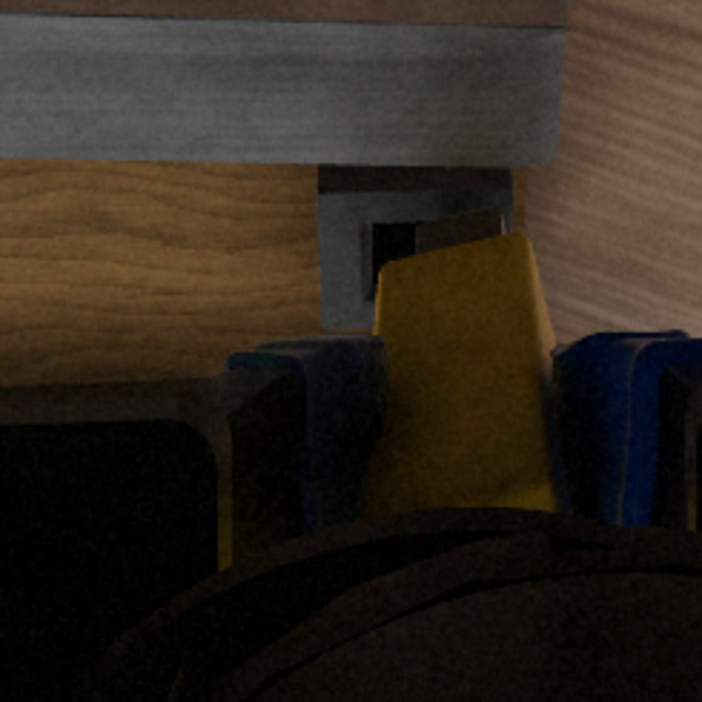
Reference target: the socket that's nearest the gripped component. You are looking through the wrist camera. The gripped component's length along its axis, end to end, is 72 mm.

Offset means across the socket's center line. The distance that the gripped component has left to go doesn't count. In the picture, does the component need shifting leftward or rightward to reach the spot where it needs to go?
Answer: It needs shifting leftward.
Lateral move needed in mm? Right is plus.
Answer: -7.5 mm
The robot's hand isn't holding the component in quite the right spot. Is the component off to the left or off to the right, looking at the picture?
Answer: It's off to the right.
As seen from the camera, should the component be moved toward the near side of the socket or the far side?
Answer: far
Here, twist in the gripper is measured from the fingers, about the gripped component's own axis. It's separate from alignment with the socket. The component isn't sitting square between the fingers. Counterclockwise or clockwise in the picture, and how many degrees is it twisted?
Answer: Counterclockwise, 12.2°
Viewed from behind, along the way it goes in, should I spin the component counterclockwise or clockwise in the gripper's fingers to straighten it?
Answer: clockwise
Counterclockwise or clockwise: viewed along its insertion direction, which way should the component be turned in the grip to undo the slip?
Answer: It should be turned clockwise in the grip.
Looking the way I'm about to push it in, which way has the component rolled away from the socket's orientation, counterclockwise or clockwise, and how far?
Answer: Counterclockwise, 13.6°.
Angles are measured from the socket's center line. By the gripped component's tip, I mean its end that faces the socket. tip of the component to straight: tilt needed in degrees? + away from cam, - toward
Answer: -18.2°
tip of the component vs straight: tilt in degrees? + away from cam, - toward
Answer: +18.2°
